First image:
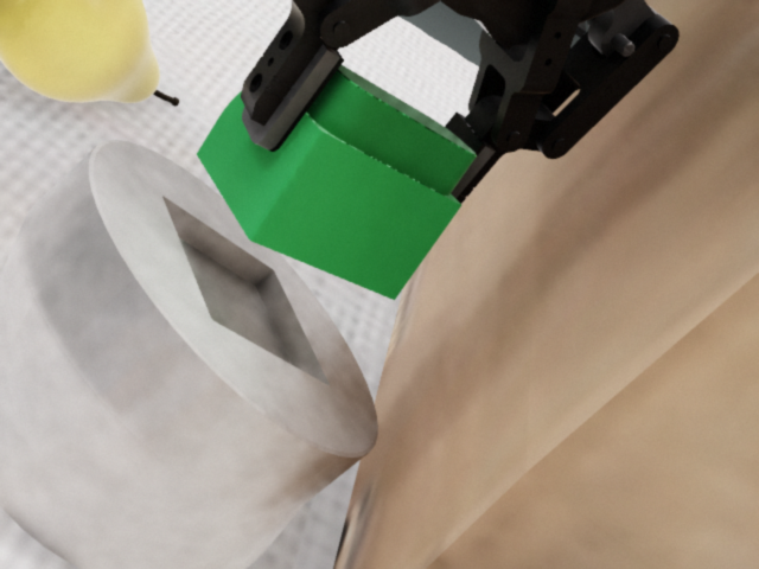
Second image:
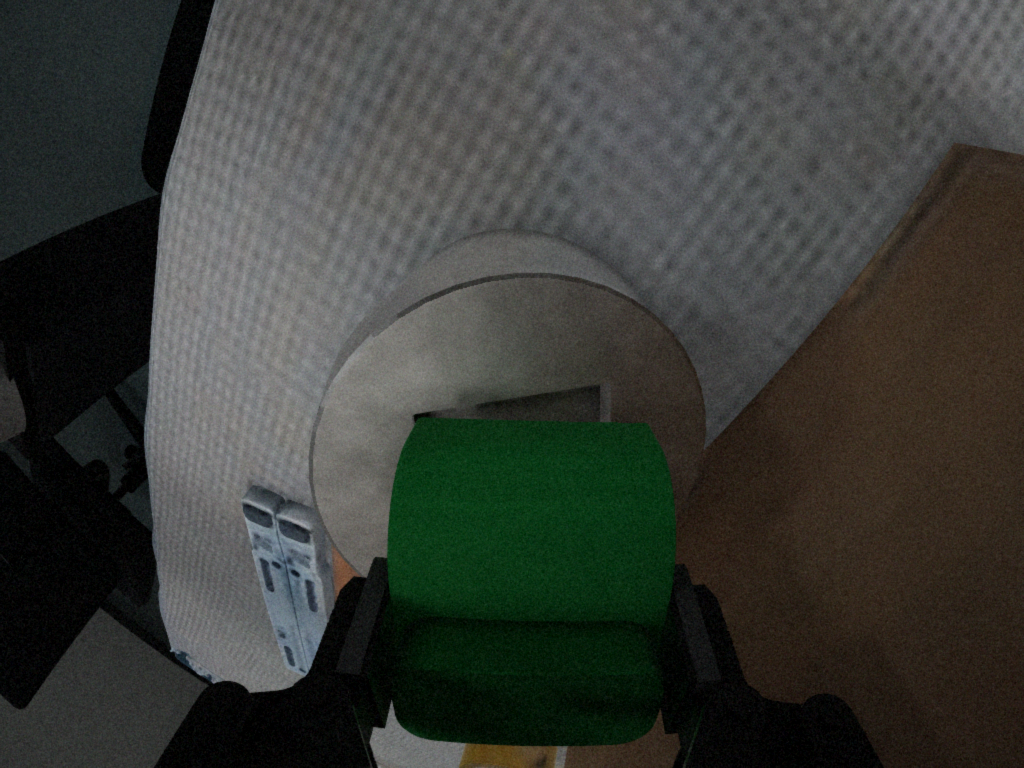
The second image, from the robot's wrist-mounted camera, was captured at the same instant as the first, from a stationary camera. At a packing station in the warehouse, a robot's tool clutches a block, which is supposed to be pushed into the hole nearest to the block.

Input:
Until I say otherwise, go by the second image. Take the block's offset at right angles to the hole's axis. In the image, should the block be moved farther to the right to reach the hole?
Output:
Yes

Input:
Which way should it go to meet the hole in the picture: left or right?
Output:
Right

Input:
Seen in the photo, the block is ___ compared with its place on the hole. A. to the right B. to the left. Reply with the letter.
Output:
B

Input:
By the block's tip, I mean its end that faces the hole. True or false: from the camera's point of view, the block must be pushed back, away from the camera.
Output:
True

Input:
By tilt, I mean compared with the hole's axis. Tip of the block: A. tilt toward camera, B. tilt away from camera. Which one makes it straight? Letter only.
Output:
A

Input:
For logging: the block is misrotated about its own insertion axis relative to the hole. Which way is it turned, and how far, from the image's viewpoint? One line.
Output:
clockwise 6 degrees

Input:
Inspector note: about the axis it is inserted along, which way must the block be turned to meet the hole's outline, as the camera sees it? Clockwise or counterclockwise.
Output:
counterclockwise

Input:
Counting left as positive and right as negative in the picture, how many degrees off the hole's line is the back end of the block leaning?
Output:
10°

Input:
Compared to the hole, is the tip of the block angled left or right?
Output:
Right.

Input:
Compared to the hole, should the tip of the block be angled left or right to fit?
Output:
Left.
